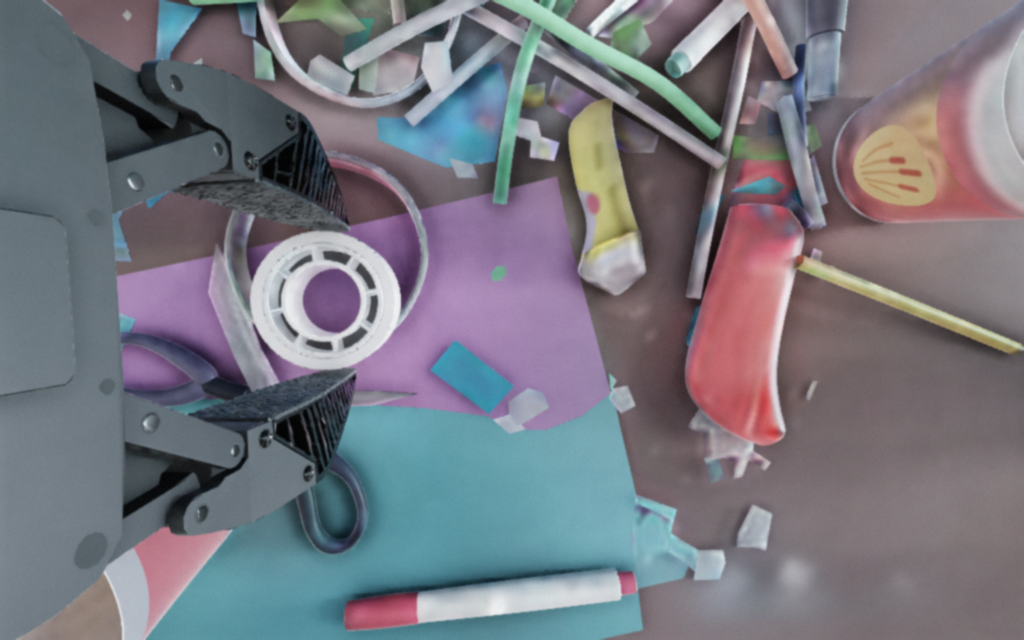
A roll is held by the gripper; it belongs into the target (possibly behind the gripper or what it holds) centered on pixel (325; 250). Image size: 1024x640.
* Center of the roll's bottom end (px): (336, 300)
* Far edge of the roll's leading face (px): (270, 291)
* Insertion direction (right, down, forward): [-0.03, -0.04, 1.00]
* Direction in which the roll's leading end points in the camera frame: [-0.13, -0.04, 0.99]
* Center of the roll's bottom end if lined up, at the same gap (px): (317, 248)
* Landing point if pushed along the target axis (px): (343, 300)
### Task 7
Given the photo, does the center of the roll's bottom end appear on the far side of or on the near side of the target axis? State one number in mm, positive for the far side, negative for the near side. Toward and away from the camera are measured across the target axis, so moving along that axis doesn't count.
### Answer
-10.3
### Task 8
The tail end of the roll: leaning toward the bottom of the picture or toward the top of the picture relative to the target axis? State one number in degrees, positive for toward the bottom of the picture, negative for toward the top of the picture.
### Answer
-1
